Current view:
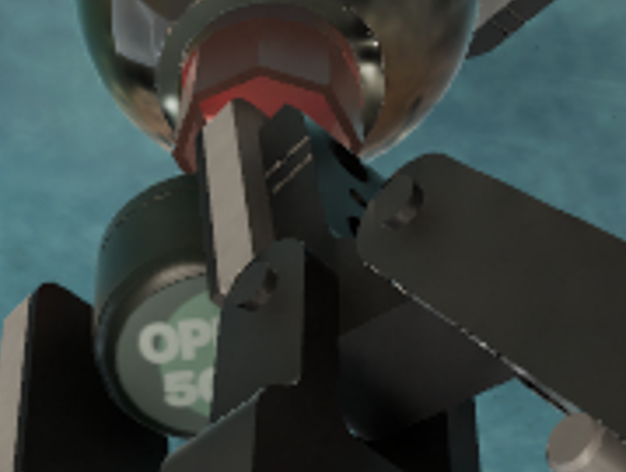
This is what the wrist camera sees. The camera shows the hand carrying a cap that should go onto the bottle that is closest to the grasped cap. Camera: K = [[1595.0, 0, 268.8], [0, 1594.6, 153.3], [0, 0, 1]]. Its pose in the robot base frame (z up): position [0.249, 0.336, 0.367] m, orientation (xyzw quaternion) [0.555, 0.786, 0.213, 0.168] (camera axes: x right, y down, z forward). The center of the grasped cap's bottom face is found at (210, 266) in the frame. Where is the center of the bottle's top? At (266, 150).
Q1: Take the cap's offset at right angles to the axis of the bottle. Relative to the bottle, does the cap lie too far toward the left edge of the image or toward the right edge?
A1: It lies too far toward the left edge.
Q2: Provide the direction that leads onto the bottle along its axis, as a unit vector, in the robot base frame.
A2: [0.00, 0.00, -1.00]
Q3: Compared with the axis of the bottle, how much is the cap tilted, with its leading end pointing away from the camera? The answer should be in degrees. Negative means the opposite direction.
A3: 1
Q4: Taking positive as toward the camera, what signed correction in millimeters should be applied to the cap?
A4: +13 mm
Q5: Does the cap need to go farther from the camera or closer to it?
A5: Closer to the camera, by 13 mm.
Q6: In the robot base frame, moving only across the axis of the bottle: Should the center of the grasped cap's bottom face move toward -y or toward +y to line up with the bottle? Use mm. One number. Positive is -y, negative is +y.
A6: -3
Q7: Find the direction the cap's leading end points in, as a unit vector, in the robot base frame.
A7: [0.05, -0.10, -0.99]
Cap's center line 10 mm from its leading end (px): (213, 312)
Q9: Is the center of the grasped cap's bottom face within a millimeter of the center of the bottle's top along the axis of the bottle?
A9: No
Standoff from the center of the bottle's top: 8 mm
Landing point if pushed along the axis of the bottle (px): (213, 232)
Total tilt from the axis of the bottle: 6°
